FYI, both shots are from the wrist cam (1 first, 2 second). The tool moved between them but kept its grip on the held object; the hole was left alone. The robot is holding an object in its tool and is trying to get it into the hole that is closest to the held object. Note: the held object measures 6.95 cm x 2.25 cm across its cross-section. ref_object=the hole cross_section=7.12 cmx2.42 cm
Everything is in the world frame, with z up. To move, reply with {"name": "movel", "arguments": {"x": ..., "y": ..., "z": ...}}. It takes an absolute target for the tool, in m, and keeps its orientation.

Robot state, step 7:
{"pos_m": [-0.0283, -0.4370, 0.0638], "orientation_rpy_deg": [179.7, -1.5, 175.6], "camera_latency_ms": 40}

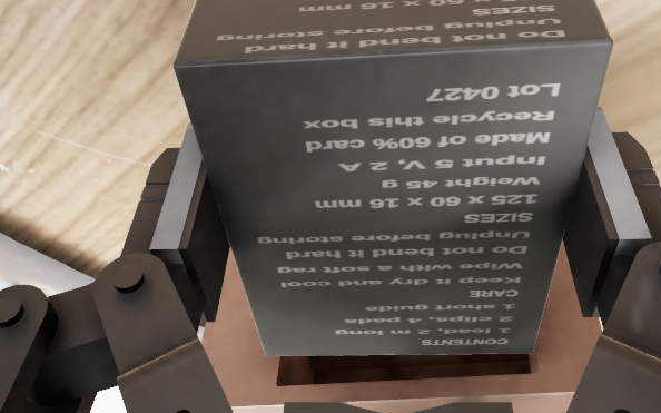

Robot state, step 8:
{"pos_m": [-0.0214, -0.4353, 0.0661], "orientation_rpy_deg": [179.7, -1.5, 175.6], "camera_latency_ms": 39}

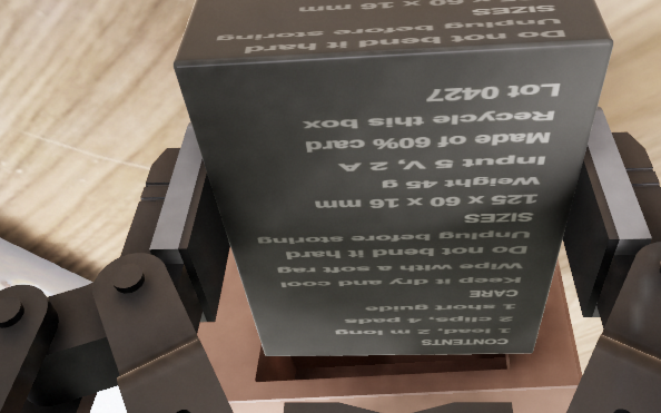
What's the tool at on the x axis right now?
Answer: -0.0214 m
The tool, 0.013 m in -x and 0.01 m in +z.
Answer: {"name": "movel", "arguments": {"x": -0.0344, "y": -0.4353, "z": 0.0761}}
